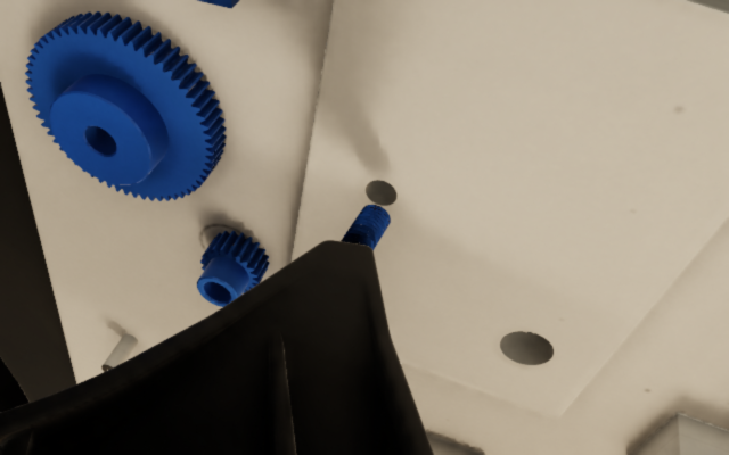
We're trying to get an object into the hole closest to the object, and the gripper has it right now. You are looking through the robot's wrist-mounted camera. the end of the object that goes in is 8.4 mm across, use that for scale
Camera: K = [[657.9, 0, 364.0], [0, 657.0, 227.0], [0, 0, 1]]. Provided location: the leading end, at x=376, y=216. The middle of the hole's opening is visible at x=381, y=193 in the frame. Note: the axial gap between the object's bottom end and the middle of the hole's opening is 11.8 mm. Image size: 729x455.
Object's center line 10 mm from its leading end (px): x=361, y=239
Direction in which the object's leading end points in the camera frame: [0.39, -0.60, 0.70]
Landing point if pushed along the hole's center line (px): x=387, y=189
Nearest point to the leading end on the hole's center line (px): x=369, y=220

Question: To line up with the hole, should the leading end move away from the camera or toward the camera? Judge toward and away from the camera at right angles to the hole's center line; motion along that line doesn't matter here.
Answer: Away

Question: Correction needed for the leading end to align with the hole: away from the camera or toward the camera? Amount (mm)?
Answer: 2 mm away

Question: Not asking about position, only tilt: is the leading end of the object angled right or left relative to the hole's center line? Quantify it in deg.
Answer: 7° right

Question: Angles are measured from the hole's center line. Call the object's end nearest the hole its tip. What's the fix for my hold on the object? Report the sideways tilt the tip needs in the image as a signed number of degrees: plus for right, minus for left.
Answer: -7°

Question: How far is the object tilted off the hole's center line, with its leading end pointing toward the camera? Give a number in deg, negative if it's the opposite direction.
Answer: -1
